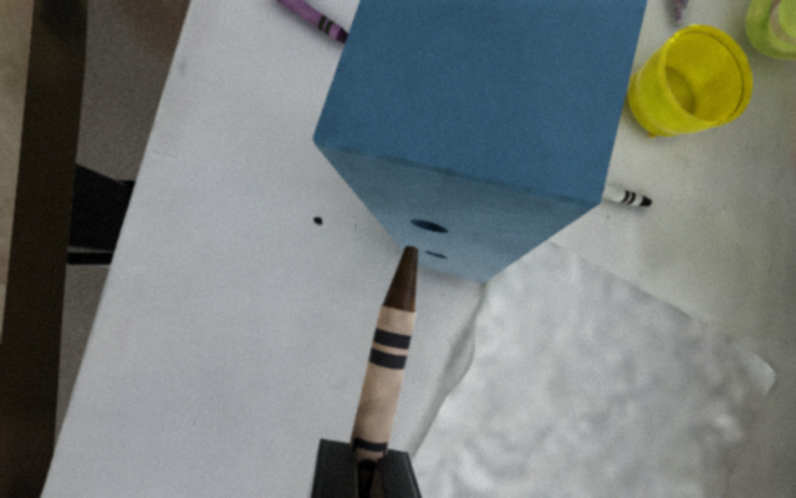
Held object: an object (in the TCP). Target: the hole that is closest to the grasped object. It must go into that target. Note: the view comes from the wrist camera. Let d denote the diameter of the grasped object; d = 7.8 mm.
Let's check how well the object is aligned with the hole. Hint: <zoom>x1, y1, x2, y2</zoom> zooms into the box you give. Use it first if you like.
<zoom>290, 170, 550, 430</zoom>
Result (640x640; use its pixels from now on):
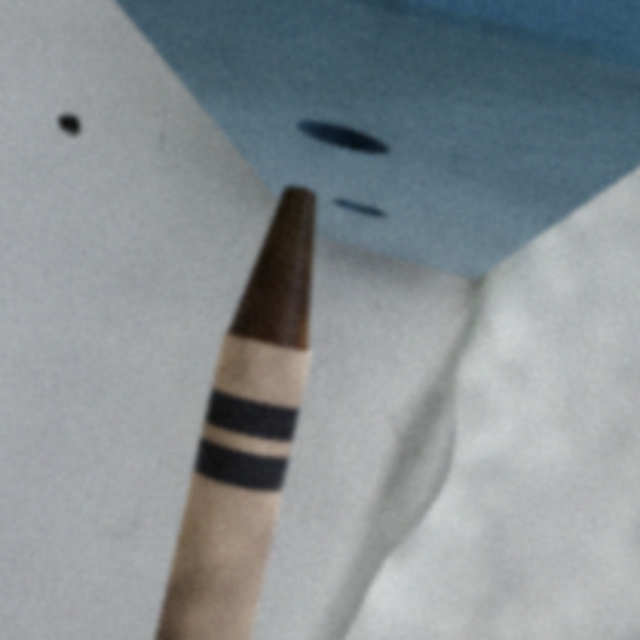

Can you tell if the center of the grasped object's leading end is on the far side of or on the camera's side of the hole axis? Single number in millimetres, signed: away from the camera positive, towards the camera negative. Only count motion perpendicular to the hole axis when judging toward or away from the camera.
-8.1

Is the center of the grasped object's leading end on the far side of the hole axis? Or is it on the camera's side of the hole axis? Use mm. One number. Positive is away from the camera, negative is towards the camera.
-8.1

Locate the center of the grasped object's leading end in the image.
x=301, y=188

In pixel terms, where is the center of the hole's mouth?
x=343, y=138

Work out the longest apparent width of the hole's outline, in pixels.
97

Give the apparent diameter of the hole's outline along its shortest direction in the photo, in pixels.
20

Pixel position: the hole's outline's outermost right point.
x=390, y=151

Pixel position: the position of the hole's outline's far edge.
x=339, y=147

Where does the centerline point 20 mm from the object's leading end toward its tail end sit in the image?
x=251, y=415

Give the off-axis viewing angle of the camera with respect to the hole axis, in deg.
78

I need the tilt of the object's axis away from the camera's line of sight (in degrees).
82

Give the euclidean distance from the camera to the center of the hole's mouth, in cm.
8.5 cm

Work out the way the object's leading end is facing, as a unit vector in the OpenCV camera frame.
[0.22, -0.97, 0.13]

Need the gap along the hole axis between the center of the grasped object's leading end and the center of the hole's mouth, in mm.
7.1

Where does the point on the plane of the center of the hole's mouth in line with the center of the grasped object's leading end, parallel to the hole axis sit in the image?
x=323, y=113
